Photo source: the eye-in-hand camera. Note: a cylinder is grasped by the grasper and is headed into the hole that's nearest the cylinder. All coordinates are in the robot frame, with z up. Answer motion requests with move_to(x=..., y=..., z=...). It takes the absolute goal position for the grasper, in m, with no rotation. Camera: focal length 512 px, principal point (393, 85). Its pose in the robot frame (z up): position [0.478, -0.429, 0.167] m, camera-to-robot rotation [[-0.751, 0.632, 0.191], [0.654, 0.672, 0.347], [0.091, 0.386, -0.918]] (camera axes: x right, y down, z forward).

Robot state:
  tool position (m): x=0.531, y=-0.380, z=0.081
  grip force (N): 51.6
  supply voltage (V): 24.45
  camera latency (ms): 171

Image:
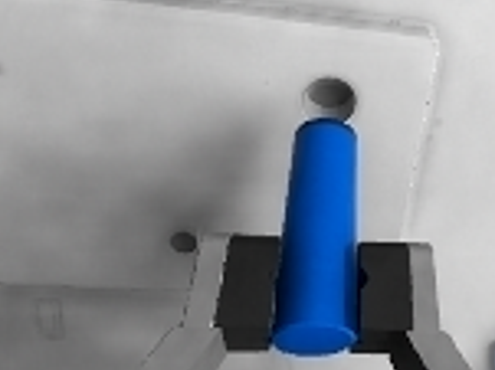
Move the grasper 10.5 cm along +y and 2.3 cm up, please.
move_to(x=0.531, y=-0.275, z=0.104)
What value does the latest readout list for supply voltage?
24.45 V
